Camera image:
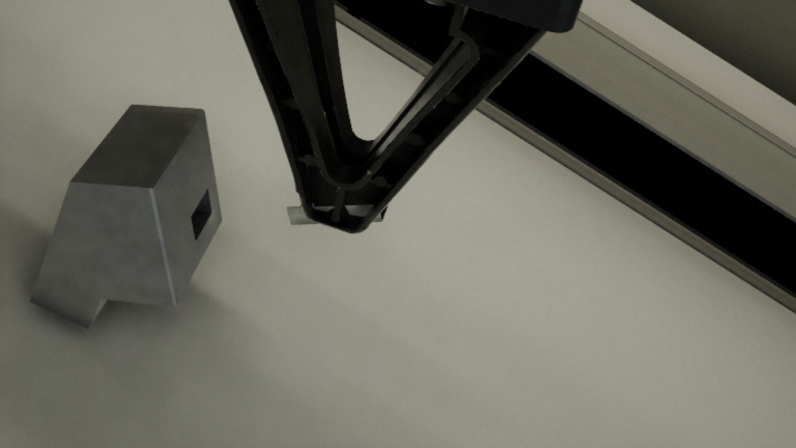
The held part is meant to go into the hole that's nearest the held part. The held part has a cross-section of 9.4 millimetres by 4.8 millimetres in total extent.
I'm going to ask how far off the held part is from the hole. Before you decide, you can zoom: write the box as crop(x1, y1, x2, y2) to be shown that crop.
crop(140, 110, 320, 290)
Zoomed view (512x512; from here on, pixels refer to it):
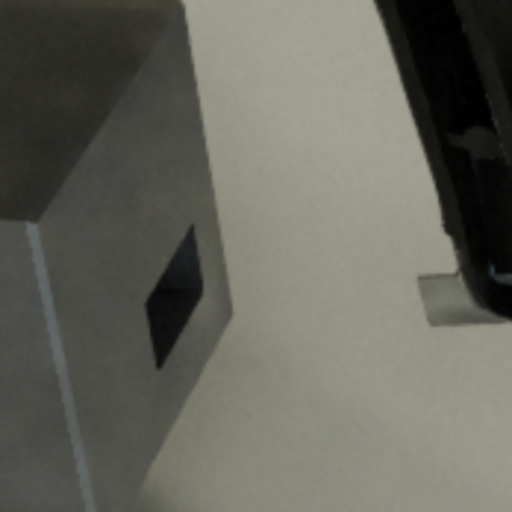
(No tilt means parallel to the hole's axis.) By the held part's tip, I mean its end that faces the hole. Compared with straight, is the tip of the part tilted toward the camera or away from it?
The tip is tilted 5° away from the camera.
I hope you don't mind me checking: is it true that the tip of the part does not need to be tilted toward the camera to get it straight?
No
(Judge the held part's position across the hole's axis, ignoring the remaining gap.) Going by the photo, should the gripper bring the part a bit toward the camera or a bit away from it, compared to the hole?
A bit toward the camera, 5.9 mm.
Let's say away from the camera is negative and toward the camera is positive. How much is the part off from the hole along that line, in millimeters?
-5.9 mm
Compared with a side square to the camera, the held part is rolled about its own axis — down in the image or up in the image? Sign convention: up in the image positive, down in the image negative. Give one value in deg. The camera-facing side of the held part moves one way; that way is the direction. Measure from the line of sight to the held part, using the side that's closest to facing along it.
-32
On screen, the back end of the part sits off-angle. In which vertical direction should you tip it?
Down
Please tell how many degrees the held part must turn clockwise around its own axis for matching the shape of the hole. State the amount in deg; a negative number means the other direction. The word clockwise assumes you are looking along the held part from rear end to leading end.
-2
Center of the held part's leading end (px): (439, 271)
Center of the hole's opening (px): (175, 297)
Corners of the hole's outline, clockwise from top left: (193, 222), (204, 291), (157, 374), (144, 304)
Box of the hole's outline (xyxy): [144, 222, 204, 374]
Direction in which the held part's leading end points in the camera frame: [-0.97, 0.03, 0.25]
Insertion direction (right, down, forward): [-0.98, -0.08, 0.16]
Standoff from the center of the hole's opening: 19.6 mm
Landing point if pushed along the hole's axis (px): (204, 253)
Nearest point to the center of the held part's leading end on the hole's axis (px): (416, 317)
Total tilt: 8°
